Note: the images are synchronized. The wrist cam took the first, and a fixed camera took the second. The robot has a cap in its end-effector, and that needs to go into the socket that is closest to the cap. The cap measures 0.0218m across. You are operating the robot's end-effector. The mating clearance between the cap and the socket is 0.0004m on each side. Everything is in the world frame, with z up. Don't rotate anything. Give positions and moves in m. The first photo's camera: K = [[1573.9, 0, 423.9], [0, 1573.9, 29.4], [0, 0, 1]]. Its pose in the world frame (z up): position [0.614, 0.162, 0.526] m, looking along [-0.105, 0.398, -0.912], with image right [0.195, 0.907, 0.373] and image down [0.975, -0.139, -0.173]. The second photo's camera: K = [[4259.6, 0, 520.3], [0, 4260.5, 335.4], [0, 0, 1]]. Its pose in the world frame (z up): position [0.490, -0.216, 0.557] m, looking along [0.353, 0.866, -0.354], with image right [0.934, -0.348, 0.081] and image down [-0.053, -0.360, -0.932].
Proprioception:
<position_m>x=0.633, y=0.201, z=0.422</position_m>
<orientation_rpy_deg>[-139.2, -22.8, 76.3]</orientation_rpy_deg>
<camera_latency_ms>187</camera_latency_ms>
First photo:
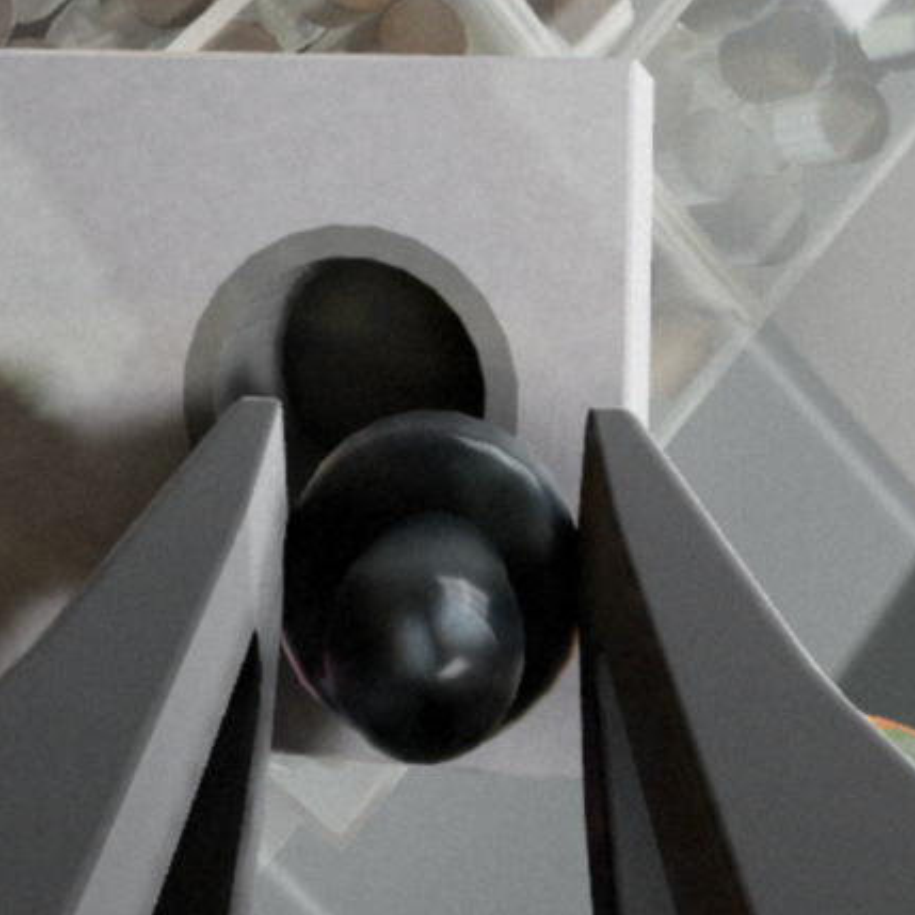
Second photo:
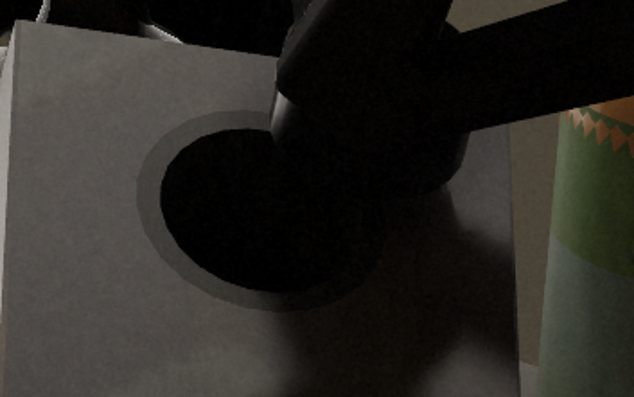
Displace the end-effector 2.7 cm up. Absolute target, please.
x=0.633, y=0.201, z=0.449
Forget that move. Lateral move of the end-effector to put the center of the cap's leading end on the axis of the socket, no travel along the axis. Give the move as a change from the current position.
x=-0.012, y=-0.005, z=-0.003
